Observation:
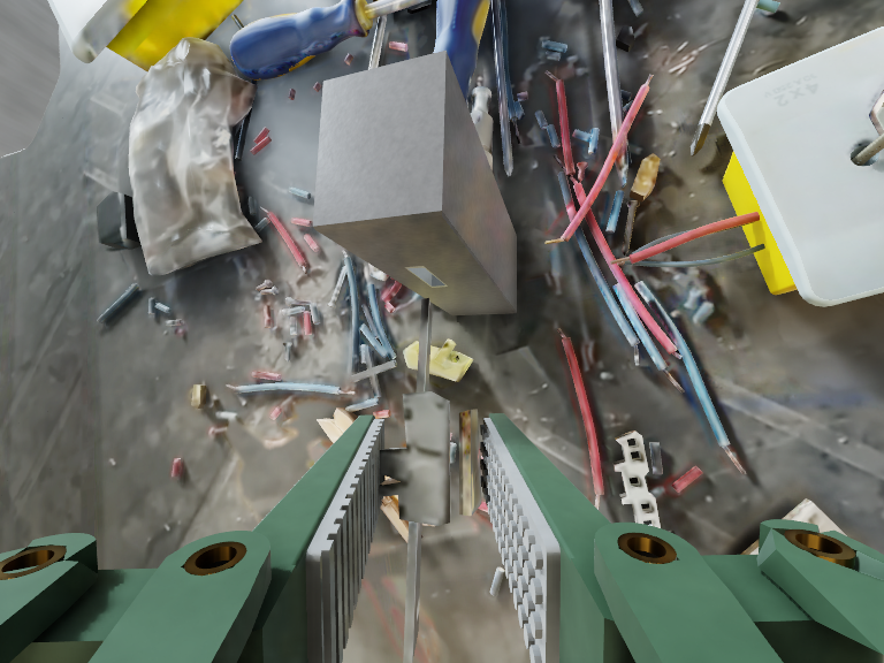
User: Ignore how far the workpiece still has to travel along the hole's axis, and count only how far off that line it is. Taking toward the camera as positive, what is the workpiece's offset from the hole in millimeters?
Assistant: -5.1 mm
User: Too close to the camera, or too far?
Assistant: Too far.
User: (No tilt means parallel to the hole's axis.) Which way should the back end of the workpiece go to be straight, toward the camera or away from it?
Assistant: Away from the camera, by 7°.
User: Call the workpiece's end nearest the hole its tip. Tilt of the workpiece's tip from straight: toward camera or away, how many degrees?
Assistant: Away, 7°
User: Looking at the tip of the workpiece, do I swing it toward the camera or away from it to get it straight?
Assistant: Toward
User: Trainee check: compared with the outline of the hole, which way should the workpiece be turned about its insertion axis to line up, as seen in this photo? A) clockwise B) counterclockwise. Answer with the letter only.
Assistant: B
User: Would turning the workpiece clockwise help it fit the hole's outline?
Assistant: No.
